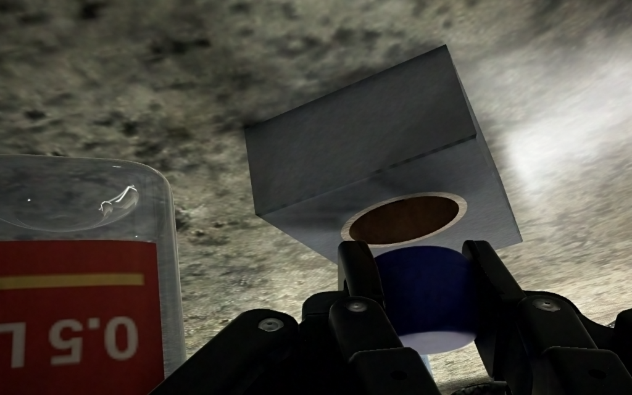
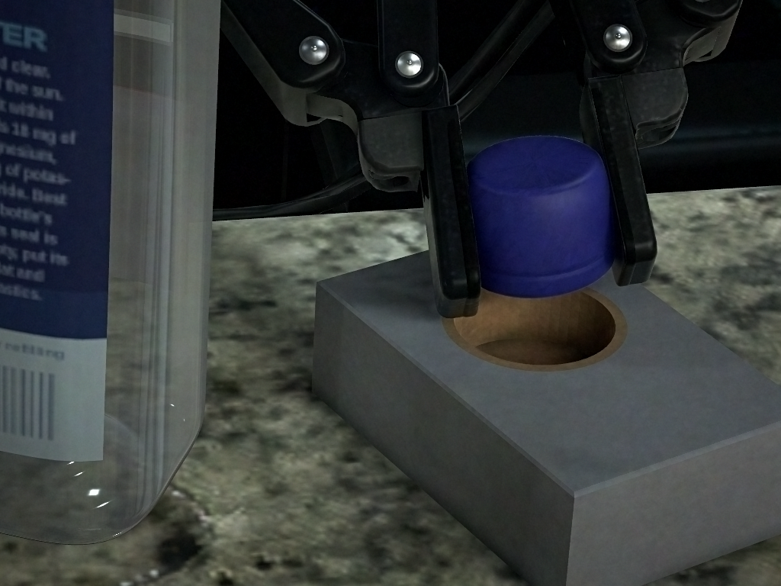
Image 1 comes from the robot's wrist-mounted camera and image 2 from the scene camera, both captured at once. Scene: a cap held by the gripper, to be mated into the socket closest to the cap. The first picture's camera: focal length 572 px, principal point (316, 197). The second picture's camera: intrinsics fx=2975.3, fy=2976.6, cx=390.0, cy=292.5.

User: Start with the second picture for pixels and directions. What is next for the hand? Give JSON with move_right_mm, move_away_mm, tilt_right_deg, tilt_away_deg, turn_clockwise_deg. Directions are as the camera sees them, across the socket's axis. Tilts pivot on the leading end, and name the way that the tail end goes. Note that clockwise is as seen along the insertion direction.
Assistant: {"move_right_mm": -0.1, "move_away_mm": 0.2, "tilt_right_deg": 8, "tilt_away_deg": 0, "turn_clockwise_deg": 0}
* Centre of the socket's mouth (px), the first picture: (403, 222)
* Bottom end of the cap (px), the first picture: (414, 264)
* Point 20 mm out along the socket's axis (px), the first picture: (420, 286)
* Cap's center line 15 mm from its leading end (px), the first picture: (420, 316)
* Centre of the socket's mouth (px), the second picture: (534, 322)
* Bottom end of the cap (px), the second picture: (540, 265)
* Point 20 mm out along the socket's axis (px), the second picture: (542, 235)
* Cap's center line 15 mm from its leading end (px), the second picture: (534, 199)
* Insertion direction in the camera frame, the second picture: [-0.05, 0.86, 0.51]
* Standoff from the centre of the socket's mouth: 13.2 mm
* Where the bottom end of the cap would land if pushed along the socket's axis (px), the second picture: (535, 322)
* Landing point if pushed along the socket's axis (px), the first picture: (403, 222)
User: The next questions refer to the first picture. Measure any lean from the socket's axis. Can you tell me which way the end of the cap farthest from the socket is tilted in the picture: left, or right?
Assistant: Left
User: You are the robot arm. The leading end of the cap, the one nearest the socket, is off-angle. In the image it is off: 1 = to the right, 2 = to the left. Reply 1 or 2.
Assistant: 1
